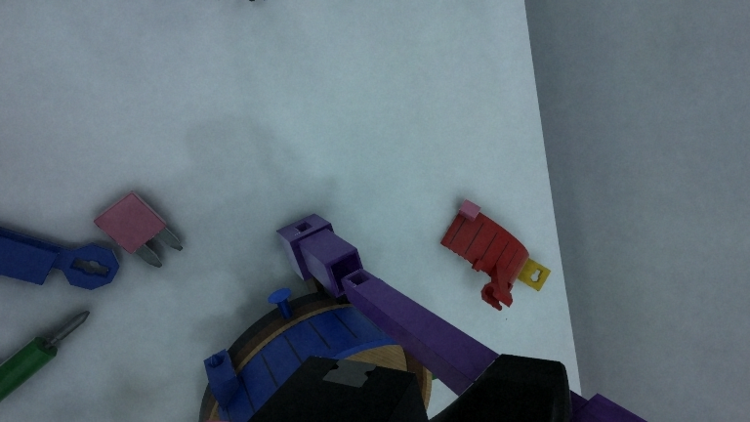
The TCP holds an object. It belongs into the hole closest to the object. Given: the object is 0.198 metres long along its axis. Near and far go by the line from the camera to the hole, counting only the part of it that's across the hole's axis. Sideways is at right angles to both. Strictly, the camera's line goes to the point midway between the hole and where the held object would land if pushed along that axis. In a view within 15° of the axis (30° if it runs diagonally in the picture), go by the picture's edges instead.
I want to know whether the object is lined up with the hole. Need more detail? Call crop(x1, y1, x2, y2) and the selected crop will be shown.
crop(300, 230, 400, 330)
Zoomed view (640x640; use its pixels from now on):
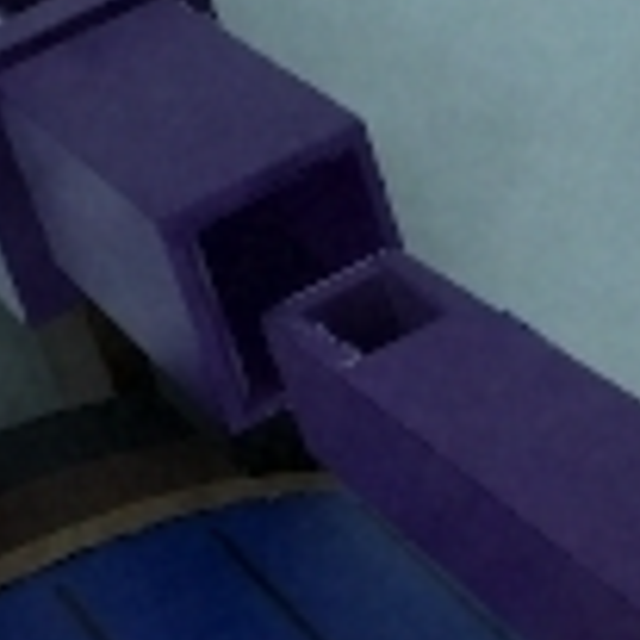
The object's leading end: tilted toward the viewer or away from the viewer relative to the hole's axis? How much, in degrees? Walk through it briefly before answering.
Leading end at (331, 332)
50 mm back along its center line: (559, 501)
If it were straight, that would be at (587, 542)
The difference has a component of 45.4 px toward the viewer
At about 8.96 px/mm, that's 45.4 / 8.96 = 5.1 mm
Its tail end leans asin(5.1 / 50) = 6° that way, so its leading end points away from the viewer
Final answer: 6° away
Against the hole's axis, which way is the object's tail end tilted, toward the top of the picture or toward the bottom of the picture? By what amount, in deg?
1° up
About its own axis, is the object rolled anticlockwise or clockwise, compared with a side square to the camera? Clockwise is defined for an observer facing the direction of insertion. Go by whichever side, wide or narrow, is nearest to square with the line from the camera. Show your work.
Across its leading end, its midline runs from (278, 359) to (383, 306)
Square to the camera, that would run from (295, 381) to (367, 283)
So it's rolled about 30° clockwise
Final answer: clockwise
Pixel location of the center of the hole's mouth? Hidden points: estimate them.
(299, 277)
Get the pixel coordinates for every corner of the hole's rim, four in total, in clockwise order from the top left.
(187, 230), (351, 148), (404, 320), (246, 405)
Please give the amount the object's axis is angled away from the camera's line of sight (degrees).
29
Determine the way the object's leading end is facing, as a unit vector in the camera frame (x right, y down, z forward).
[-0.44, -0.13, 0.89]
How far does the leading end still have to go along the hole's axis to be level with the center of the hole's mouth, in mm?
10.9 mm
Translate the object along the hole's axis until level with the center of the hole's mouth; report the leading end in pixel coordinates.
(286, 295)
